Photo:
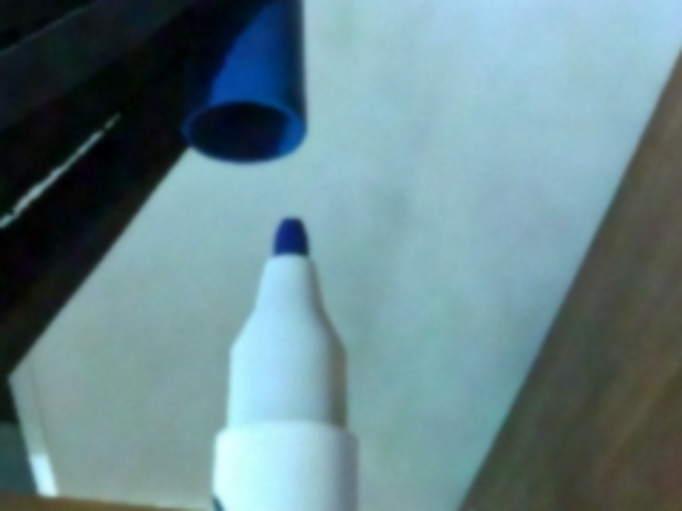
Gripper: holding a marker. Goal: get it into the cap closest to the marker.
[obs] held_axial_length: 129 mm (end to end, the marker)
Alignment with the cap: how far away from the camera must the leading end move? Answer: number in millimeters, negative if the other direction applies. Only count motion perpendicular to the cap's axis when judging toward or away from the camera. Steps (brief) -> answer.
Leading end at [291, 217], cap at [244, 132]
Gap along the axis ≈ 13.5 mm
Pushed straight in, it lands at [291, 125]
Its miss has a component of 7.4 px closer to the camera
Scale that way ≈ 4.41 px/mm
Offset = 7.4 / 4.41 = 1.7 mm
Answer: +1.7
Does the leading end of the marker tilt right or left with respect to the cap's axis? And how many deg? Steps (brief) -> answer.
Leading end at [291, 217]
30 mm back along its center line: [286, 461]
If it were straight, that would be at [290, 462]
The difference has a component of 3.5 px left
At about 9.33 px/mm, that's 3.5 / 9.33 = 0.4 mm
Its tail end leans asin(0.4 / 30) = 1° that way, so its leading end points right
Answer: right, 1°
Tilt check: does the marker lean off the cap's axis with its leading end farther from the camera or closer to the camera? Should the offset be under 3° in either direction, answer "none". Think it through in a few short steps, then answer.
If it were straight, the marker would be seen about 61° from end-on
It's seen about 60° from end-on
Its tail end leans 61 - 60 = 1° closer to the camera, so its leading end points farther from the camera
Answer: none
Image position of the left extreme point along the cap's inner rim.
[189, 132]
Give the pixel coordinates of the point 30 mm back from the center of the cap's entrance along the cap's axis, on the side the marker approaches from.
[239, 350]
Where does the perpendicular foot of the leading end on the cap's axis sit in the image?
[241, 223]
